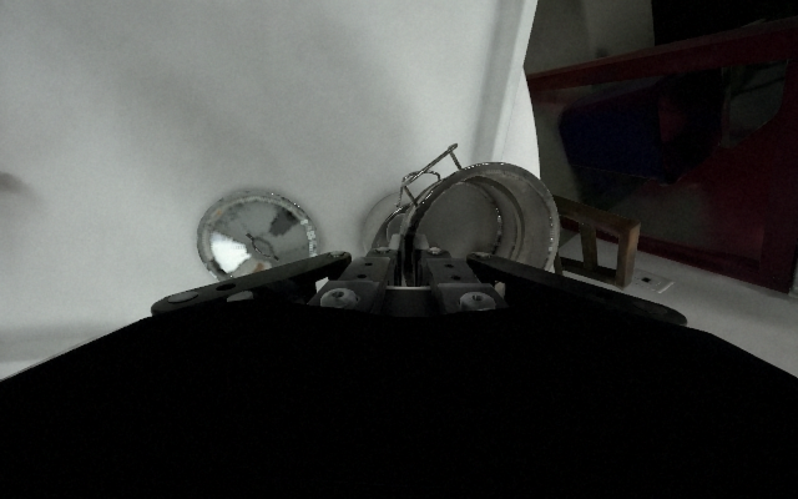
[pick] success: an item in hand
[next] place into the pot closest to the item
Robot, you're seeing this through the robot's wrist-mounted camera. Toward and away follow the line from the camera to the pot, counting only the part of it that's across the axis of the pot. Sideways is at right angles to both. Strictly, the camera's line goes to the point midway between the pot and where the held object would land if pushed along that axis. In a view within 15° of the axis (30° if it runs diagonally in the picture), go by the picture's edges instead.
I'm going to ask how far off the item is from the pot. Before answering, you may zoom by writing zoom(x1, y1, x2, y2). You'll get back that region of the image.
zoom(270, 90, 550, 370)
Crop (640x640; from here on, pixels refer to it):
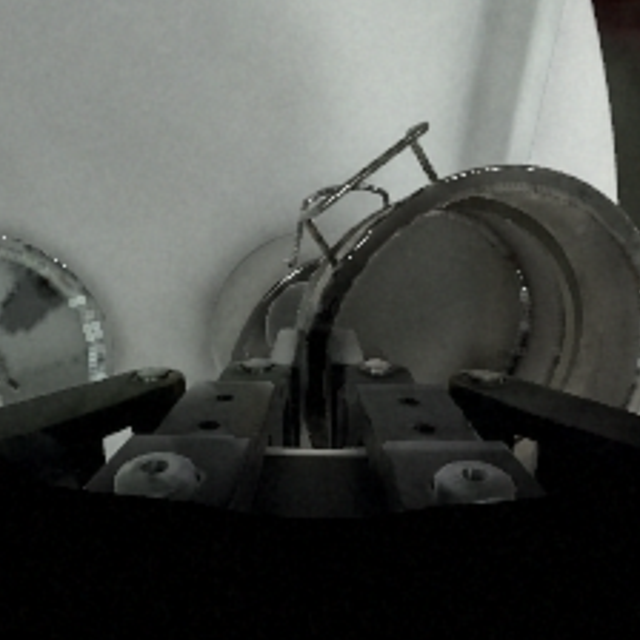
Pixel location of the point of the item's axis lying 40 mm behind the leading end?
(477, 367)
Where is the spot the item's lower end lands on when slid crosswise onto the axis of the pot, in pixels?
(373, 393)
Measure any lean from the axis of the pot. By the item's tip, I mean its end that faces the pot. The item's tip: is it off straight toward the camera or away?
Away, by 5°.
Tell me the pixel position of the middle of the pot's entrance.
(362, 383)
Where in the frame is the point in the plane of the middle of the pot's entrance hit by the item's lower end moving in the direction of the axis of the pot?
(403, 322)
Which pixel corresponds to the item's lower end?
(415, 330)
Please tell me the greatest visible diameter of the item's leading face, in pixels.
247 px
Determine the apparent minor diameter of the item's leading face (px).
218 px
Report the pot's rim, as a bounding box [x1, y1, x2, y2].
[237, 258, 475, 493]
